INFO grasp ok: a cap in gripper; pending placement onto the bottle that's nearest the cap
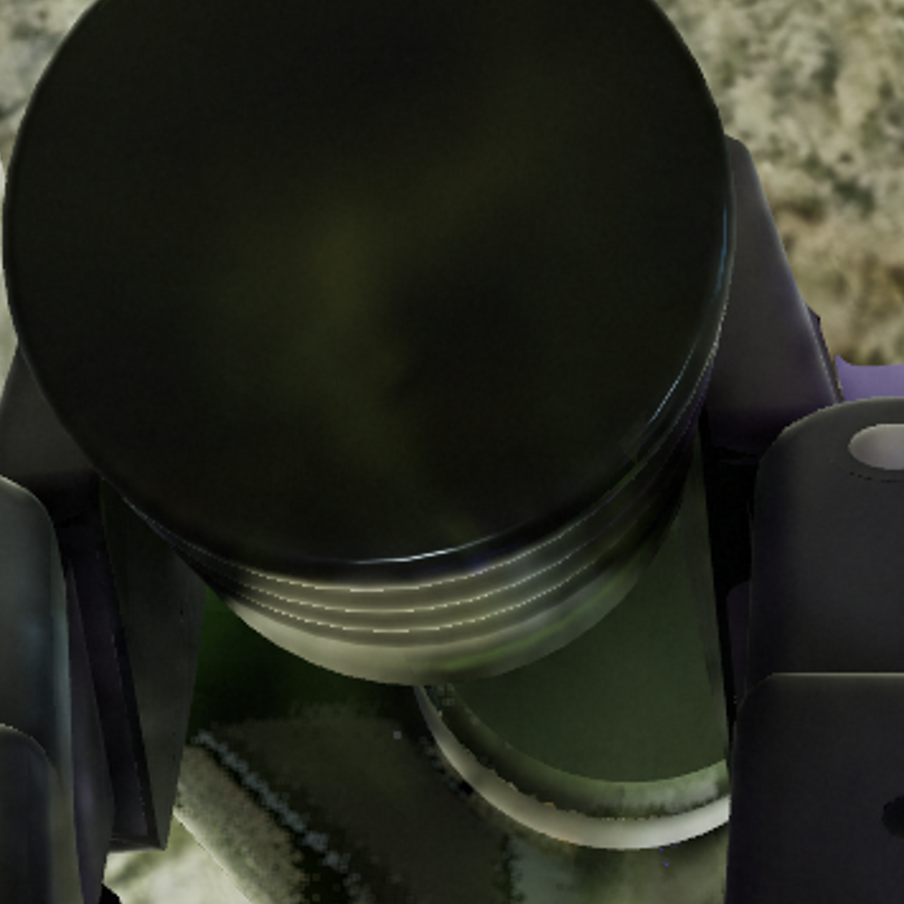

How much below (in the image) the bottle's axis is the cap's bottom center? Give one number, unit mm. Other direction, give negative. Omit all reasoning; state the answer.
-4.0
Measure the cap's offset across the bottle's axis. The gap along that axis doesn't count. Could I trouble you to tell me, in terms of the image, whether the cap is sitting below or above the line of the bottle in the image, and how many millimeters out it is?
Above, 4.0 mm
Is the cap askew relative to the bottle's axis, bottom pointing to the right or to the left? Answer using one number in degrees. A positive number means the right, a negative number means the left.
1
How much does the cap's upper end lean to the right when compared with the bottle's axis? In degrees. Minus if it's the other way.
-1
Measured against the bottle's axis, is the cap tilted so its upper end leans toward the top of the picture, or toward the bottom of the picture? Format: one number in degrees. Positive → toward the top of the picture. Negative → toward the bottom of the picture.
-1
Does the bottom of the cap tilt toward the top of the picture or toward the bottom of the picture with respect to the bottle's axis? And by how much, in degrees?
Up, 1°
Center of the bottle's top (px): (620, 568)
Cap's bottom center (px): (418, 403)
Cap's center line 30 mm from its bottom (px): (375, 255)
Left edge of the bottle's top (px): (413, 572)
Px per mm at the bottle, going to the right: 15.2
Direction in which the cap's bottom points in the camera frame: [0.12, 0.36, 0.93]
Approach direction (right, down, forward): [0.11, 0.38, 0.92]
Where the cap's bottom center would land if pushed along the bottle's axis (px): (443, 512)
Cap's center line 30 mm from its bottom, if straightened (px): (381, 239)
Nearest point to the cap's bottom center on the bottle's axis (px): (633, 469)
